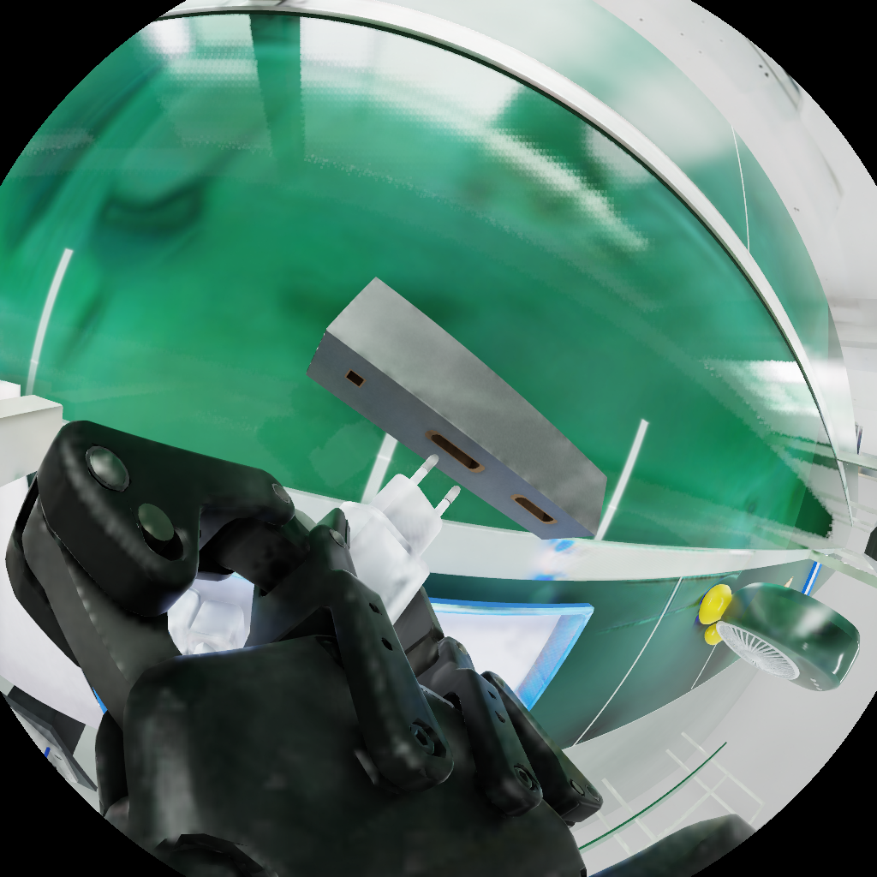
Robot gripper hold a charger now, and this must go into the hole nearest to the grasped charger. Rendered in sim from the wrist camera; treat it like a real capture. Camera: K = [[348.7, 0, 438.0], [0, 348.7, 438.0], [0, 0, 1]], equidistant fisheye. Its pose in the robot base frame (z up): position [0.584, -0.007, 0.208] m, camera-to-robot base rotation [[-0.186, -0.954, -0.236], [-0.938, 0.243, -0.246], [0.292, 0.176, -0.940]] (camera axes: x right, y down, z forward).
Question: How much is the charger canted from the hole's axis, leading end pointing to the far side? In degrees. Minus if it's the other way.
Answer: 5
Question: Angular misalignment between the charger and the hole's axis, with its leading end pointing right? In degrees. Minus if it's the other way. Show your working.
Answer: Leading end at [447, 471]
50 mm back along its center line: [373, 559]
If it were straight, that would be at [399, 577]
The difference has a component of 30.9 px left
At about 2.61 px/mm, that's 30.9 / 2.61 = 11.8 mm
Its back end leans asin(11.8 / 50) = 14° that way, so its leading end points right
Answer: 14
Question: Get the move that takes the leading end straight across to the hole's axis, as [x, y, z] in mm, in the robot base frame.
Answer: [0.4, 0.3, 0.1]
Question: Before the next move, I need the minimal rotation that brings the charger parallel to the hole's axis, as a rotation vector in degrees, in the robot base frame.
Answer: [6, -4, 13]
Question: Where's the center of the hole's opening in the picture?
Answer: [455, 452]
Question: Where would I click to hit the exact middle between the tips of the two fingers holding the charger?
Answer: [362, 564]
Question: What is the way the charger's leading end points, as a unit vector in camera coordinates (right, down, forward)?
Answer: [0.57, -0.62, 0.53]
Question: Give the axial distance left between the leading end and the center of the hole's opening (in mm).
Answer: 10.3 mm
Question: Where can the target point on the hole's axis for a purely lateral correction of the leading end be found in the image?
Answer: [447, 471]
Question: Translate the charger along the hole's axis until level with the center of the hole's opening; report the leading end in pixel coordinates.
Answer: [456, 452]
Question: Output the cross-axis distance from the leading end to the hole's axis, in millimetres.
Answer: 0.5 mm
